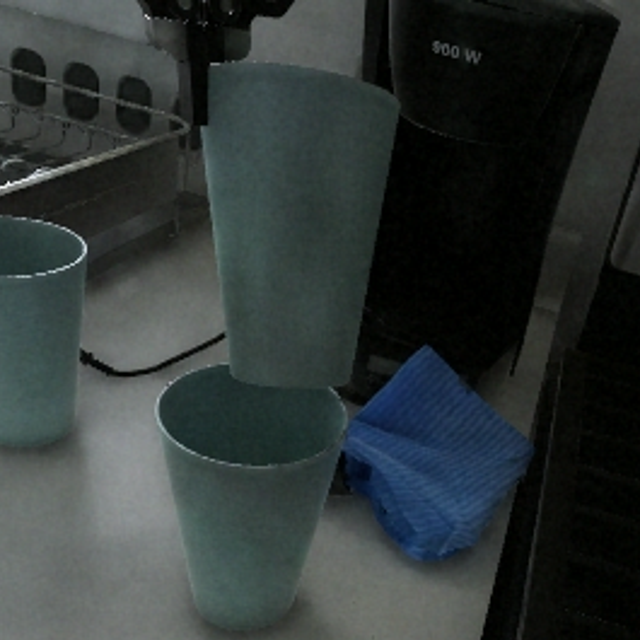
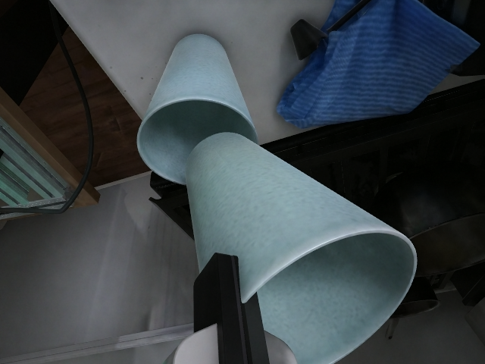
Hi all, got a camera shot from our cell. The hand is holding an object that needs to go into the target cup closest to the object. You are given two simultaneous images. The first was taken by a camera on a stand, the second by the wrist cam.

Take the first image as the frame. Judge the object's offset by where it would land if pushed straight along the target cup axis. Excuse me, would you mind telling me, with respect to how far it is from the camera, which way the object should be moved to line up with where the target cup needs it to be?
Nearer the camera
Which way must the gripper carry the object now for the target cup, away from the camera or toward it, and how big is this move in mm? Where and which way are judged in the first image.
Toward the camera, 8.2 mm.
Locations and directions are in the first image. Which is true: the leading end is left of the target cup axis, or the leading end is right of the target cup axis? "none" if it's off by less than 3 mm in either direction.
right
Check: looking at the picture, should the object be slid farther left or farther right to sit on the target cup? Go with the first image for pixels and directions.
Farther left
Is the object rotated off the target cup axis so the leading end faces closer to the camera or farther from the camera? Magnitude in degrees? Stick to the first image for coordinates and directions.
24° closer
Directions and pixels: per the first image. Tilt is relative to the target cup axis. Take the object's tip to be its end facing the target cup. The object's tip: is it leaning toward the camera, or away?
toward
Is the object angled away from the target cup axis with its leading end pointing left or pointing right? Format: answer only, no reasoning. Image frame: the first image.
right
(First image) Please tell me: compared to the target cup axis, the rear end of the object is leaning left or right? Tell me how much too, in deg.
3° left
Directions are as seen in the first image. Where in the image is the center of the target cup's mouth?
(256,409)
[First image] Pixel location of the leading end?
(291,380)
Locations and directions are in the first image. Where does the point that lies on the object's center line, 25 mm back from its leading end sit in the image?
(293,328)
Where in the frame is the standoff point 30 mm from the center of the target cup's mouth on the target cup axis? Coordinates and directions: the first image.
(259,355)
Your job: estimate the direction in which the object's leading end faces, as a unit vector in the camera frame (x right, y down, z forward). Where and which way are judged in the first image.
[-0.08, 0.98, 0.20]
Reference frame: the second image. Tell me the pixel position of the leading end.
(222,167)
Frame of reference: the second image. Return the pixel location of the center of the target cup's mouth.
(199,149)
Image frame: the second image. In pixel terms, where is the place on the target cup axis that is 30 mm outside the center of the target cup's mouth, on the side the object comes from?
(199,180)
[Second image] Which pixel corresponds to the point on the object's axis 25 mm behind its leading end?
(233,184)
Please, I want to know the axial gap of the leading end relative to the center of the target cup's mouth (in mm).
13.4
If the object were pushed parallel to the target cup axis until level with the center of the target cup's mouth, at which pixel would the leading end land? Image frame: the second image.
(221,154)
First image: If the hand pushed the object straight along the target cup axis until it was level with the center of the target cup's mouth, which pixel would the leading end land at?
(289,403)
